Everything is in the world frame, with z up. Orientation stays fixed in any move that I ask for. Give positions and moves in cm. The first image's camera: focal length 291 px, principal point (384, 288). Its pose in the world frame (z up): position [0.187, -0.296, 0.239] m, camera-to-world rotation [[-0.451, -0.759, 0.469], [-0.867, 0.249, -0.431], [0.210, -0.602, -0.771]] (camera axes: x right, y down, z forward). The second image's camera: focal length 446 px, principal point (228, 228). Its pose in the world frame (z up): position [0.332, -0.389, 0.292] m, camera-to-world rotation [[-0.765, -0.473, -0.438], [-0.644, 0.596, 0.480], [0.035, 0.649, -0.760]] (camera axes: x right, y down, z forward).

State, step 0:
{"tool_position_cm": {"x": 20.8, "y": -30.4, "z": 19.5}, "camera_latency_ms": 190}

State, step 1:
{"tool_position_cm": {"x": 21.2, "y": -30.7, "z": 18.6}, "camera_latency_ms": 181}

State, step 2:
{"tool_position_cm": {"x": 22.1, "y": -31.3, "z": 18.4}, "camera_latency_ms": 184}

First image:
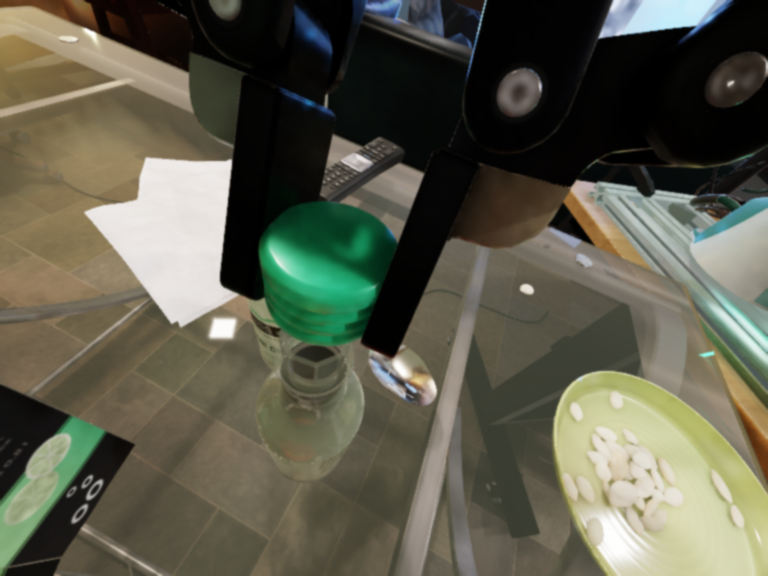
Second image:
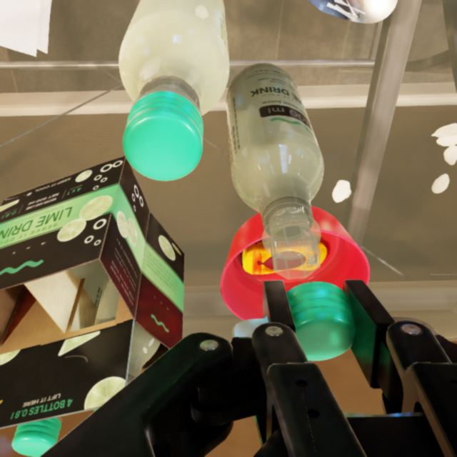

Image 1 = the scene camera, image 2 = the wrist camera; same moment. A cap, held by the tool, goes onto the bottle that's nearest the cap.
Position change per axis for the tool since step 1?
{"x": 0.9, "y": -0.6, "z": -0.2}

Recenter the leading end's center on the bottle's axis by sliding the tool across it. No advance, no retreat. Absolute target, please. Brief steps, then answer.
Now at {"x": 22.1, "y": -31.3, "z": 18.4}
Move by {"x": 0.3, "y": 0.1, "z": 0.0}
x: 22.1 + 0.3 = 22.4
y: -31.3 + 0.1 = -31.2
z: 18.4 + 0.0 = 18.4
Answer: {"x": 22.4, "y": -31.2, "z": 18.4}

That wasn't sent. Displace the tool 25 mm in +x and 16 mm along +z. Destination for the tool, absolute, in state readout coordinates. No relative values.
{"x": 24.6, "y": -31.3, "z": 20.0}
